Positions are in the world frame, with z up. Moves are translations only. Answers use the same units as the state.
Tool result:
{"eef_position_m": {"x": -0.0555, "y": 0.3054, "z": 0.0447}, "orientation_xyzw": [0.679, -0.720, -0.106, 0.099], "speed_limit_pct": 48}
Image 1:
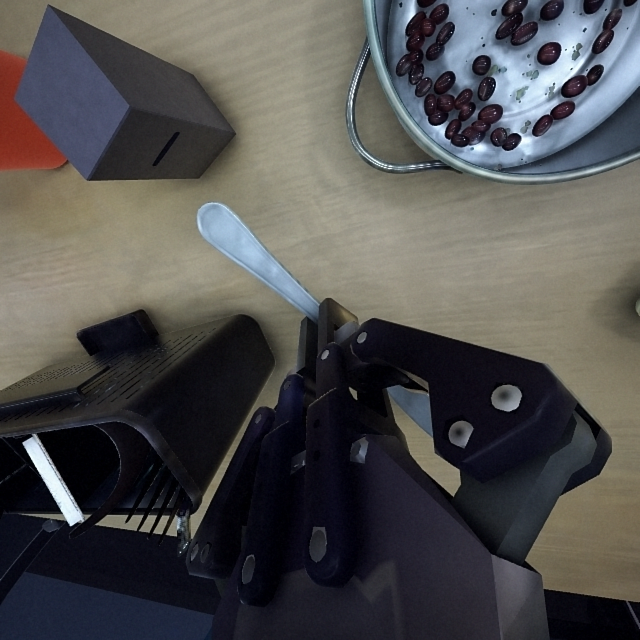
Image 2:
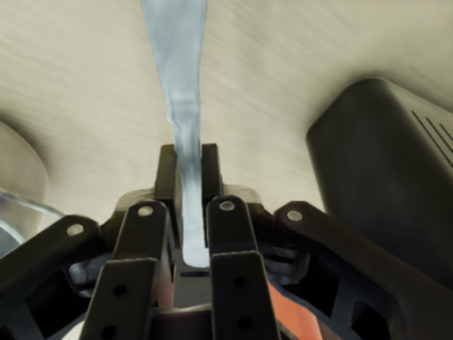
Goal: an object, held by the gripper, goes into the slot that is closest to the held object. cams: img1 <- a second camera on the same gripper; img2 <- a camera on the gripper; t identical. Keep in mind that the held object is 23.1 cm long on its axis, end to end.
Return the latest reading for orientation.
[0.679, -0.720, -0.106, 0.099]
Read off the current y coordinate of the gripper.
0.3054 m
